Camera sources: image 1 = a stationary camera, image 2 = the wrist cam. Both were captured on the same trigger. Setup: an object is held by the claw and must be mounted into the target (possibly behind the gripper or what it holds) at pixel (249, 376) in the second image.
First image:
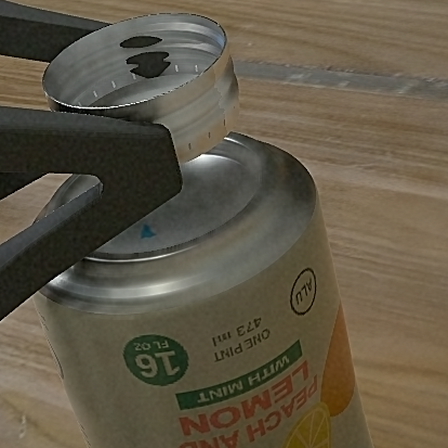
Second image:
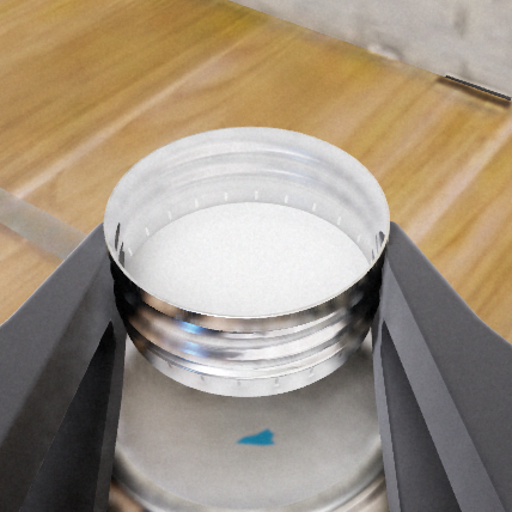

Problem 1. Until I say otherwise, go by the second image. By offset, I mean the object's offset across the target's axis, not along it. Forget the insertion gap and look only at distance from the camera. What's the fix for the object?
Move it toward the camera.
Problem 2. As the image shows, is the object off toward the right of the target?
Yes
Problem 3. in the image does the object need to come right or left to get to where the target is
left
